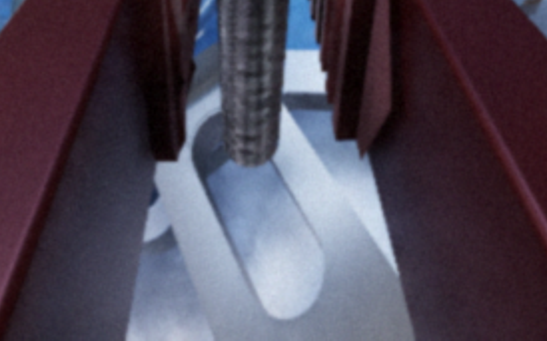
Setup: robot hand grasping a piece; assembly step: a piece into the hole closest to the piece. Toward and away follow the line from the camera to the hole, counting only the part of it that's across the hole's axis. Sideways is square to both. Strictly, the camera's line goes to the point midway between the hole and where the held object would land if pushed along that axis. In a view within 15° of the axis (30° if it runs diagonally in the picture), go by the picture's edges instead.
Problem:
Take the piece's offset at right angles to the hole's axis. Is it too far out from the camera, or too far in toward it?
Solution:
Too far out from the camera, 8 mm.
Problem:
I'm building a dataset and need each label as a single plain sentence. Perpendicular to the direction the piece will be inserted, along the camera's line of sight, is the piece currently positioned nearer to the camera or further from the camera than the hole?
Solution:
It is positioned further from the camera.
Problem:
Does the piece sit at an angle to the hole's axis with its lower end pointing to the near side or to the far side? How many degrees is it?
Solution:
1 degree to the near side
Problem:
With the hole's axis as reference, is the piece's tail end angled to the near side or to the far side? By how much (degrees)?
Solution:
1 degree to the far side
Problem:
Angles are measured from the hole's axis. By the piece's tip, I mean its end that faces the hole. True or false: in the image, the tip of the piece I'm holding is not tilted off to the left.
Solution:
False
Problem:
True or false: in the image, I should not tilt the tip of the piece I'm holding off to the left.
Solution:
True
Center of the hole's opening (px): (251, 199)
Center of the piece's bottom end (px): (251, 136)
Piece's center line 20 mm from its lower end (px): (251, 90)
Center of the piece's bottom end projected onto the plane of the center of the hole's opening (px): (258, 152)
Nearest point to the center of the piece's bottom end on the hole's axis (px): (243, 184)
